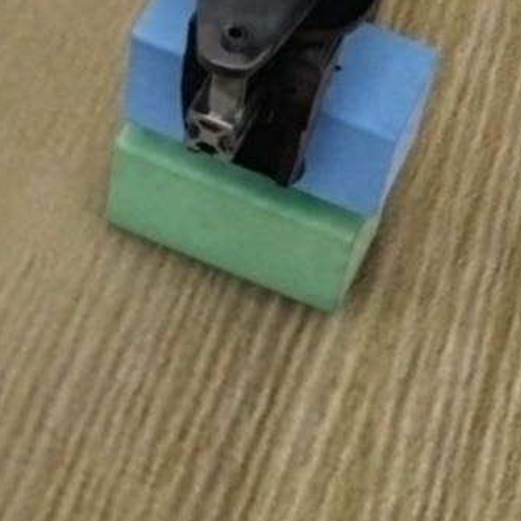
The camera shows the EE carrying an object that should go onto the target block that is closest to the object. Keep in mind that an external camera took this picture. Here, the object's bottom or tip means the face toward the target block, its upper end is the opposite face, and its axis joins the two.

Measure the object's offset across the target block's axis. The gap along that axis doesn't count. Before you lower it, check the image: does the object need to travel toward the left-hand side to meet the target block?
Yes
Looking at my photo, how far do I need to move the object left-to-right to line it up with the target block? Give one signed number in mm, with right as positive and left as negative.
-2 mm
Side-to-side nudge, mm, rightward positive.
-2 mm
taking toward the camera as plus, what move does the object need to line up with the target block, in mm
-3 mm
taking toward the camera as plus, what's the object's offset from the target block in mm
+3 mm
